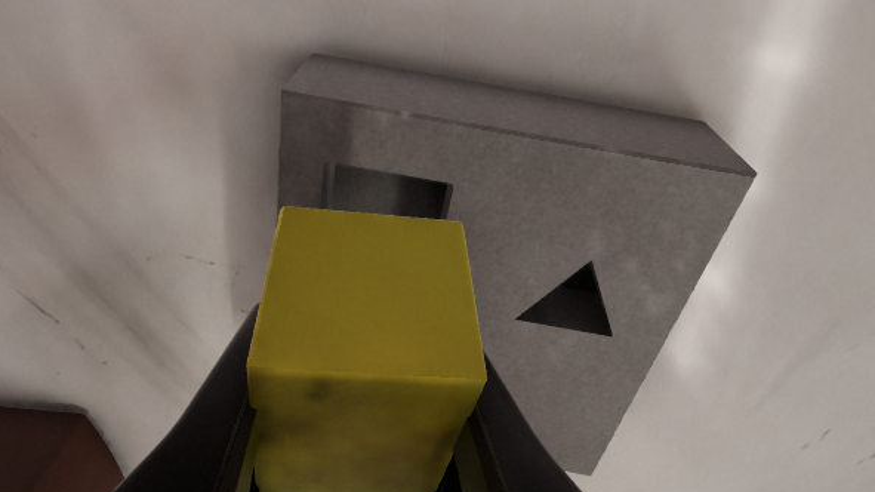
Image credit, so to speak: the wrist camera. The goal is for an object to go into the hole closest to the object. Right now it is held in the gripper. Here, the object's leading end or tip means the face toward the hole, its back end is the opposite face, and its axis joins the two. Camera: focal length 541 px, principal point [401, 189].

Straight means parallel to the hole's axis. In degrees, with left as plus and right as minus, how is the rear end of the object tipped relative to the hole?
-8°
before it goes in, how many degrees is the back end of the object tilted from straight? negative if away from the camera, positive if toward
-9°
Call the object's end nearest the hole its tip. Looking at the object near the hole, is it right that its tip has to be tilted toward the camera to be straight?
No
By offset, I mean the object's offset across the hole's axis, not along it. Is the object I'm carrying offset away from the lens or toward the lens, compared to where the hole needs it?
It's offset toward the lens.
